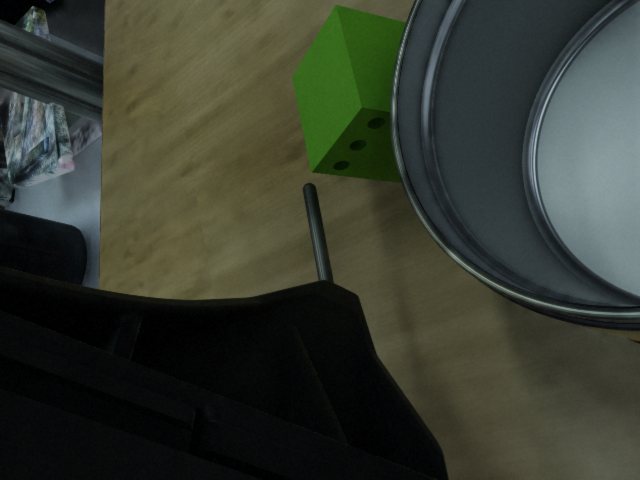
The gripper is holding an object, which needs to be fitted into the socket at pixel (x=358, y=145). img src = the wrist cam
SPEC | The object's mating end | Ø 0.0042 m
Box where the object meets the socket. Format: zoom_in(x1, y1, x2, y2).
zoom_in(220, 100, 410, 290)
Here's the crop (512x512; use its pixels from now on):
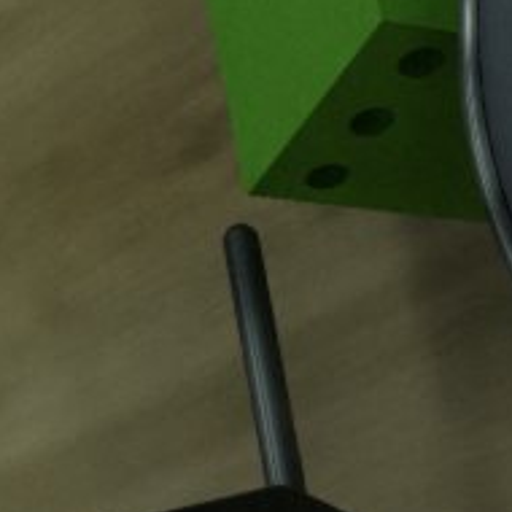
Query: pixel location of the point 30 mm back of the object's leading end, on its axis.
(282, 466)
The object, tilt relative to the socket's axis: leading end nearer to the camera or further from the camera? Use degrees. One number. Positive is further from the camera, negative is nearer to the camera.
0
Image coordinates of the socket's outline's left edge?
(349, 127)
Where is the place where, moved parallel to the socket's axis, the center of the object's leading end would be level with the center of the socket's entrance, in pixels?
(224, 154)
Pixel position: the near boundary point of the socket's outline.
(370, 108)
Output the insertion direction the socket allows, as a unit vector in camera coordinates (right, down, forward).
[-0.17, -0.88, 0.44]
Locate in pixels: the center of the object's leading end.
(239, 230)
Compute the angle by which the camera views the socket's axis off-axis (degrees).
57°
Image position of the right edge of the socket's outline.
(395, 116)
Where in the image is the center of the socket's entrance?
(372, 122)
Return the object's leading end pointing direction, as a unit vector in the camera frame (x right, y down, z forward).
[-0.16, -0.89, 0.43]
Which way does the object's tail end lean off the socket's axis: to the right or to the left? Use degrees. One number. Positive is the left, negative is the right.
1
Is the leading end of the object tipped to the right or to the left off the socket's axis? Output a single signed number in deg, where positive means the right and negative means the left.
1
